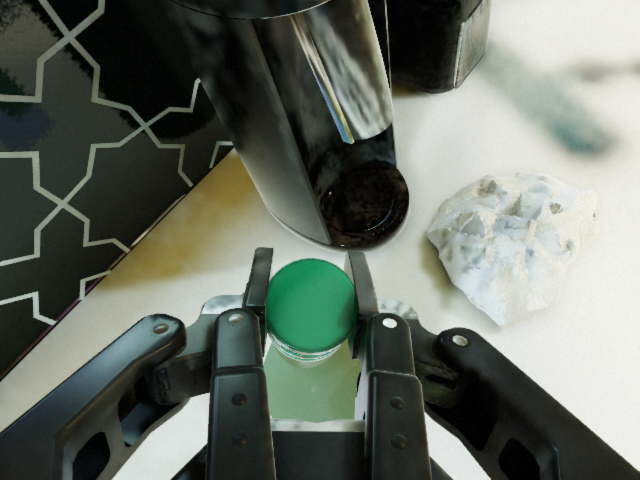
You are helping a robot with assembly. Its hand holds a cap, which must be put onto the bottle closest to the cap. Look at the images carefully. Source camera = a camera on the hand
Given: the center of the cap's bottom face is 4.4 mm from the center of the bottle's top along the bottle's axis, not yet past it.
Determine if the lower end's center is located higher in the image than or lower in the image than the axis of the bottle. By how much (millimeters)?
higher, 4 mm
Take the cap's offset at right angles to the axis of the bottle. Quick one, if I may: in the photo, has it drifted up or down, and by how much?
Up, 4 mm
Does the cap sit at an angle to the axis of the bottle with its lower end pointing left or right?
left
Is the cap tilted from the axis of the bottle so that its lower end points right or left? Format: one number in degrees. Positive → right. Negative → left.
-15
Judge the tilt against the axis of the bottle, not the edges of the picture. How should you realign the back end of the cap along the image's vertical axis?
Tilt it up
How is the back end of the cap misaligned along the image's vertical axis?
Tilted down
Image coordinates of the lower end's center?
[307, 318]
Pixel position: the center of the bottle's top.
[306, 333]
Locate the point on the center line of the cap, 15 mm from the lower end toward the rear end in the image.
[310, 308]
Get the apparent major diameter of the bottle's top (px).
69 px
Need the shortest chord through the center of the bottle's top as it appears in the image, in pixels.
64 px
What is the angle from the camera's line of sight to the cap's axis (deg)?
13°
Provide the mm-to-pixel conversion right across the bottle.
2.6
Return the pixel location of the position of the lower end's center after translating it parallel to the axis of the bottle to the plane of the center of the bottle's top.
[310, 322]
